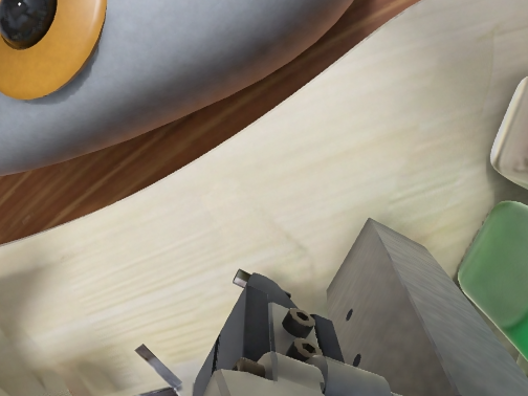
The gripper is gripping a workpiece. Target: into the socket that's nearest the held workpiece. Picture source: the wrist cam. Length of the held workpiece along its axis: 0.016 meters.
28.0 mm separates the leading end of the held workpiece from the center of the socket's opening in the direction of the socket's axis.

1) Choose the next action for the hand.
Swing the workpiece's tail end 4° away from the viewer, pivoting on its leading end. Shift the workpiece 7.8 mm toward the bottom of the picture and 4.0 mm away from the viewer. Then push it straight in.
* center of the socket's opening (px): (356, 361)
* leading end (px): (287, 300)
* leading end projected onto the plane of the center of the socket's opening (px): (371, 339)
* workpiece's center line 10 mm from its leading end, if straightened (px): (256, 285)
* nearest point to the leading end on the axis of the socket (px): (274, 324)
